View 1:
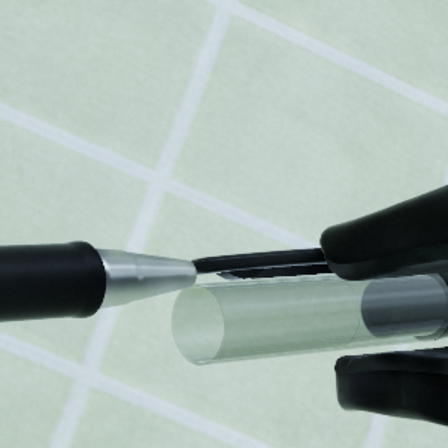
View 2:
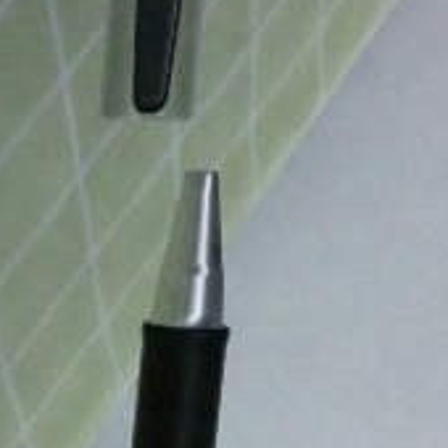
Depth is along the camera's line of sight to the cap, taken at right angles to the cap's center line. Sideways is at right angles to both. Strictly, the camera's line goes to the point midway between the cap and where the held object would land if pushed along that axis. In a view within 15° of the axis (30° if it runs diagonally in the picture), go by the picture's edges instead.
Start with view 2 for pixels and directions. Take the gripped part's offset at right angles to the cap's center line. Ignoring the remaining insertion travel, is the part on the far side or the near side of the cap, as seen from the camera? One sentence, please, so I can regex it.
It is on the near side.
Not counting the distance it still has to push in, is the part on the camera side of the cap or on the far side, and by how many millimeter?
On the camera side, 5.4 mm.
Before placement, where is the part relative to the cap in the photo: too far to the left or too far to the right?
It's too far to the right.
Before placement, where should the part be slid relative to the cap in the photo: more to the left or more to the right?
It should be slid more to the left.
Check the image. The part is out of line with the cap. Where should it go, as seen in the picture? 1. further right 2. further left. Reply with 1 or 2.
2
